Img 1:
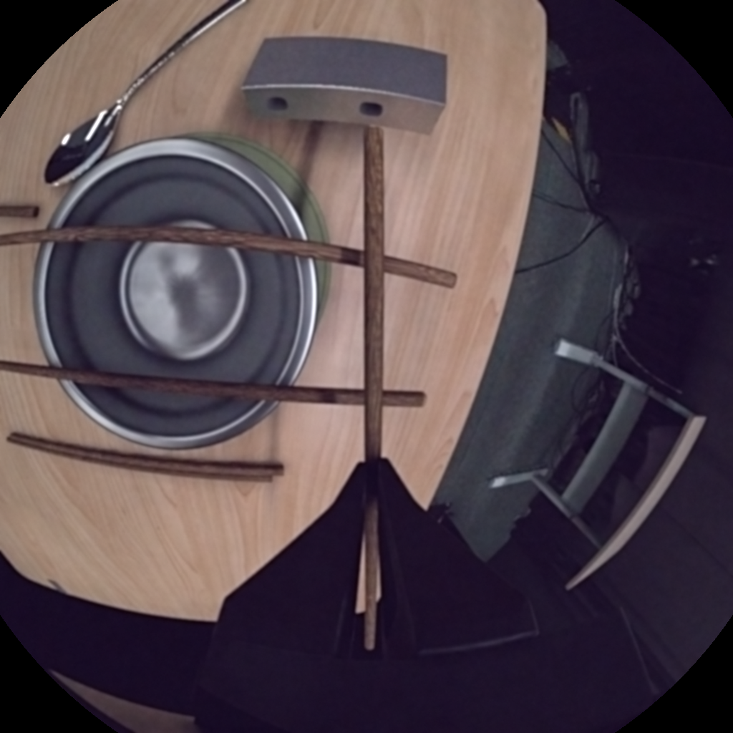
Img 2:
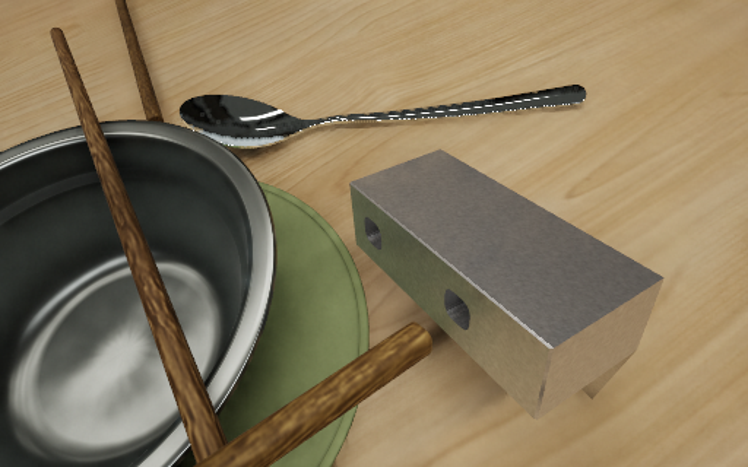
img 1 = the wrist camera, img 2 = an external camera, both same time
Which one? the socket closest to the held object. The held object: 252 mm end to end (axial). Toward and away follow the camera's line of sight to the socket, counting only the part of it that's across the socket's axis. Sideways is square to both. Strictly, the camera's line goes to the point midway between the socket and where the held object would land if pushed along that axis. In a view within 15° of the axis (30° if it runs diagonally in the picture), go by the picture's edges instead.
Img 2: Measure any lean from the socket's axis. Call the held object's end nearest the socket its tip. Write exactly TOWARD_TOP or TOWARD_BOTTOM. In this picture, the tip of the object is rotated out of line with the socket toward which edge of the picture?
TOWARD_TOP
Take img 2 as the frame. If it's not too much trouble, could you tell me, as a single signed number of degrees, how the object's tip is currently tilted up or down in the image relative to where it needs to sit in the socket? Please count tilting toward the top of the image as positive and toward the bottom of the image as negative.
+5°
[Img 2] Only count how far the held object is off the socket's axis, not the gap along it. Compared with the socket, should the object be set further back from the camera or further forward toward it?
Further back
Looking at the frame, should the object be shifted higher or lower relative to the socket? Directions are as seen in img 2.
Higher
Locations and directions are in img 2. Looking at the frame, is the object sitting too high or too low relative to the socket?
Too low
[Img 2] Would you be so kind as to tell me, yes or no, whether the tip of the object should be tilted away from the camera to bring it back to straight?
No
